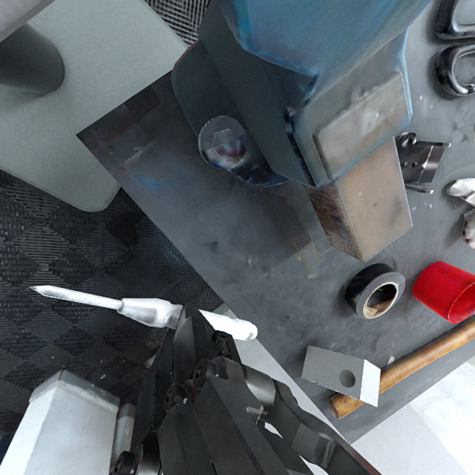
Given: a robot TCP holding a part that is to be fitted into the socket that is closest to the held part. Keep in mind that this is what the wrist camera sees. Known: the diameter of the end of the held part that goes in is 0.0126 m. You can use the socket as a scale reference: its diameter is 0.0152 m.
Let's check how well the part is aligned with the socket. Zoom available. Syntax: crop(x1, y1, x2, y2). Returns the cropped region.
crop(140, 200, 400, 460)
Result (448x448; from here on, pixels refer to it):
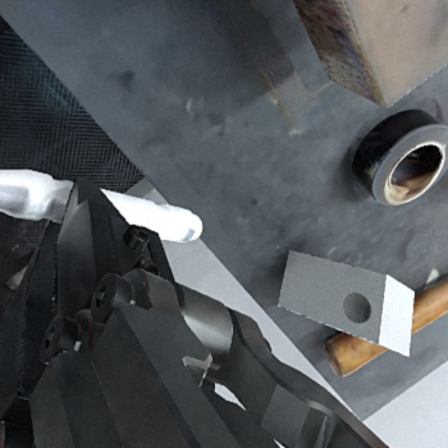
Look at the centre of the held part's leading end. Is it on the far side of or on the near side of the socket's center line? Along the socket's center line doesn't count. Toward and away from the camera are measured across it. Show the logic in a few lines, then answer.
Leading end at [194, 227], socket at [356, 307]
Gap along the axis ≈ 129.9 mm
Pushed straight in, it lands at [347, 303]
Its miss has a component of 9.8 px to the far side
Scale that way ≈ 1.91 px/mm
Offset = 9.8 / 1.91 = 5.1 mm
=> Far side
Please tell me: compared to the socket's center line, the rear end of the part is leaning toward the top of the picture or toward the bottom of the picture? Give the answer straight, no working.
Down
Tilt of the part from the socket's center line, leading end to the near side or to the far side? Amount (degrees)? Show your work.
If it were straight, the part would be seen about 46° from end-on
It's seen about 36° from end-on
Its rear end leans 46 - 36 = 10° to the near side, so its leading end points to the far side
=> 10° to the far side
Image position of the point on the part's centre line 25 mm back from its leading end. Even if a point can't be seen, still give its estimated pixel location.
[154, 219]
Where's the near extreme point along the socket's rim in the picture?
[370, 314]
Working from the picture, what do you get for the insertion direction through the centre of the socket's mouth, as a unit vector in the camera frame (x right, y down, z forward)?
[0.69, 0.52, 0.50]
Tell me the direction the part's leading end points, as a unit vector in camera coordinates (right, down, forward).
[0.62, 0.38, 0.68]
